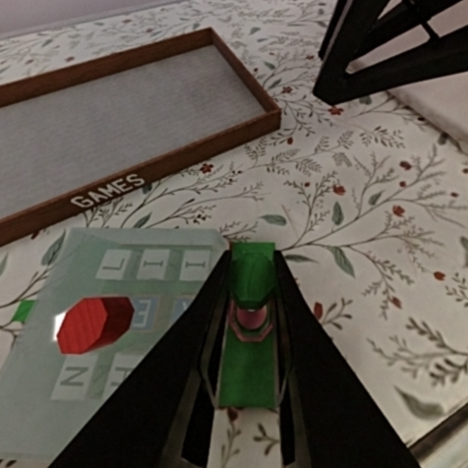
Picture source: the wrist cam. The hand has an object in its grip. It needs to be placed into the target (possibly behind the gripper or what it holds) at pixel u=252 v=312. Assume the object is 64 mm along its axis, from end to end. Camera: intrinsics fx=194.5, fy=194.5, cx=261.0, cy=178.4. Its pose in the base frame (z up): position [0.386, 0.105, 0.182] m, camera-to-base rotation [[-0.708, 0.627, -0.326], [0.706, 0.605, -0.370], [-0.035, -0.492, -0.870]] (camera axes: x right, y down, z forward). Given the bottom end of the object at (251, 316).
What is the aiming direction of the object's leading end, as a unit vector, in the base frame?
[0.29, 0.20, -0.94]
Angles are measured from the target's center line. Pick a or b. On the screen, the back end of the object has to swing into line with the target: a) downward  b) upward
a
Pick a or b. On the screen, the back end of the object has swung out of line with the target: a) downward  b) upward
b
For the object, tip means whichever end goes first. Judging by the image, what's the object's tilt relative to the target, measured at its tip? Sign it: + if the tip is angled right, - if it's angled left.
-4°
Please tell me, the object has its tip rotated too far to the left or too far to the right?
Too far to the left.
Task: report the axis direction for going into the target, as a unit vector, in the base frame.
[0.00, 0.00, -1.00]
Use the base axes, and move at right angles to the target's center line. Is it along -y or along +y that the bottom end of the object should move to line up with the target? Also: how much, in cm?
-y, 0.16 cm
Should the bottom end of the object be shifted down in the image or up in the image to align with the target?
Up
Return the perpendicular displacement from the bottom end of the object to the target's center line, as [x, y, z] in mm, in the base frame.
[-1.1, -1.6, 0.0]
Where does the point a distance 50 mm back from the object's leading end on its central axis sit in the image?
(251, 286)
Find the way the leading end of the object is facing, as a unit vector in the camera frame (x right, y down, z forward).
[-0.03, 0.76, 0.64]
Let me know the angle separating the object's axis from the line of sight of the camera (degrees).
14°
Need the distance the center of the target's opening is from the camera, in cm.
16.6 cm
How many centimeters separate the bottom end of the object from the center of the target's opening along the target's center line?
Hard to tell when looking along the axis: about 0.20 to 2.00 cm. A side view would settle it.
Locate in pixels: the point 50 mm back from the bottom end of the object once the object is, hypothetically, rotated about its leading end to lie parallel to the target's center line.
(242, 331)
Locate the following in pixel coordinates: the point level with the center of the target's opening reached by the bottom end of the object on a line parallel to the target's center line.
(252, 315)
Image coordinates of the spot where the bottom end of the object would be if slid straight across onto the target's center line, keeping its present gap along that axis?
(251, 313)
